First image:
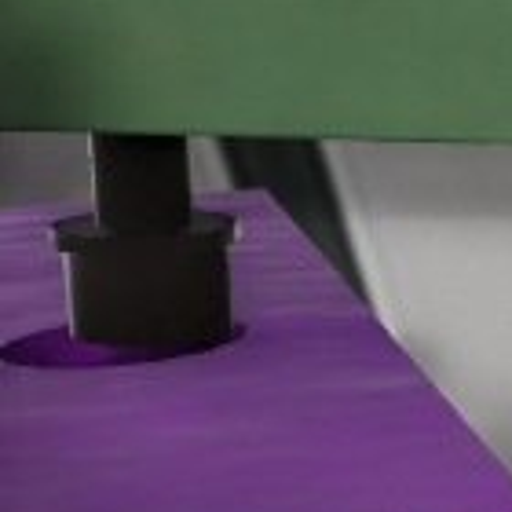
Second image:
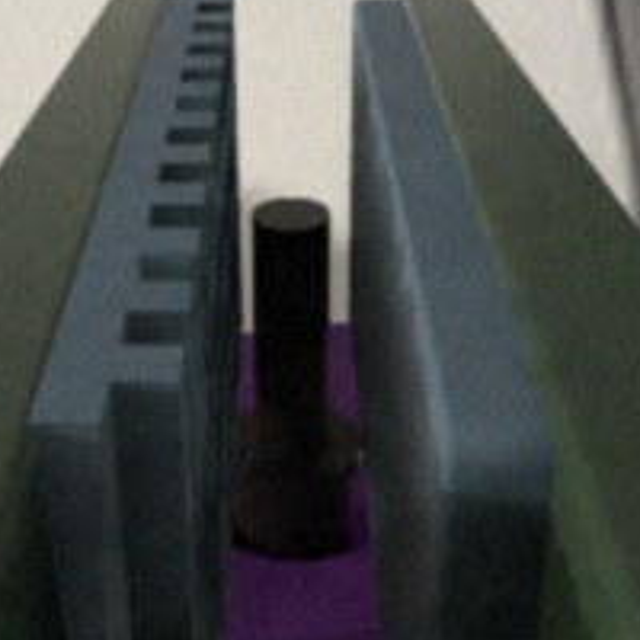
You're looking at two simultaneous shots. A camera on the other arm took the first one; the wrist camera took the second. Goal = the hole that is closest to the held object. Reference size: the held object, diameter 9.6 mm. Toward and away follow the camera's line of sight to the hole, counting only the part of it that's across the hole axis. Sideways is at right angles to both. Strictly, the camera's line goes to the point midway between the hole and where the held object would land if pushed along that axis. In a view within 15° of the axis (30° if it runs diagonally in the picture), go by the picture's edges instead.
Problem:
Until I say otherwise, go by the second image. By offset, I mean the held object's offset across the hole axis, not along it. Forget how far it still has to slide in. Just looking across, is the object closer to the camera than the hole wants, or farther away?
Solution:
closer
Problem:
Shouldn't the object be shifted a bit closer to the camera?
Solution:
No
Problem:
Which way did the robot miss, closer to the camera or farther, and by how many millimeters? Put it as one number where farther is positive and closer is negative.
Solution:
-2 mm
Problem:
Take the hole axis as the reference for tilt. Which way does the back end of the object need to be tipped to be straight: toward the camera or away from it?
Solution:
The back end needs to be tipped away from the camera.
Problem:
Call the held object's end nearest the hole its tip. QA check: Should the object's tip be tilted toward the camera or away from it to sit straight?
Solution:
The tip should be tilted 3° toward the camera.
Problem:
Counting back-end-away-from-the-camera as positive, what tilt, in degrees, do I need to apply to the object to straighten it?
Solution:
3 degrees
